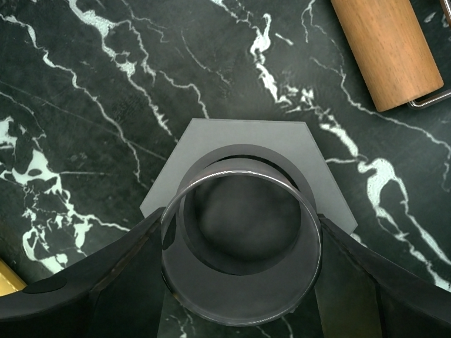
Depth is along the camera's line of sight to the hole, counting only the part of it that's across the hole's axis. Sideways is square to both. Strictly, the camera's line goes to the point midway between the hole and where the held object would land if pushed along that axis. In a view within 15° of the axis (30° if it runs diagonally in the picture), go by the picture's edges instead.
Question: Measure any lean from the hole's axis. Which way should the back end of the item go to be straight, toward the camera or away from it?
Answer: Toward the camera, by 2°.

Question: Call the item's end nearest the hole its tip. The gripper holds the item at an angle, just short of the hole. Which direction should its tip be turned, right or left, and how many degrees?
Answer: Right, 9 degrees

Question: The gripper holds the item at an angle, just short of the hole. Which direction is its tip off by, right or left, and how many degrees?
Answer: Left, 9 degrees
